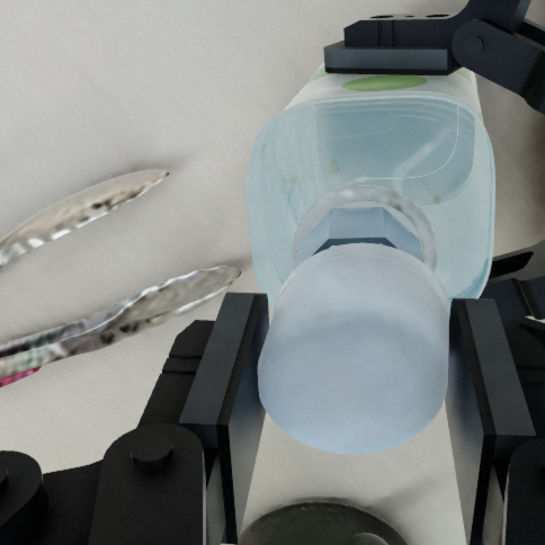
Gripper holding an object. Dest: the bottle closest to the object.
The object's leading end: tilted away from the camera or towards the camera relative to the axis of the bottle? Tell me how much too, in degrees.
8.2° towards
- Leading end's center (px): [362, 316]
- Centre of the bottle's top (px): [359, 298]
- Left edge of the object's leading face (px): [275, 315]
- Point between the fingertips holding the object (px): [357, 360]
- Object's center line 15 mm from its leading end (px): [361, 369]
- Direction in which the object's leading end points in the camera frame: [0.06, -0.54, 0.84]
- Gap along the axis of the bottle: 7.8 mm
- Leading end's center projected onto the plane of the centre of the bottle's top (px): [362, 297]
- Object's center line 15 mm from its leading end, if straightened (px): [362, 359]
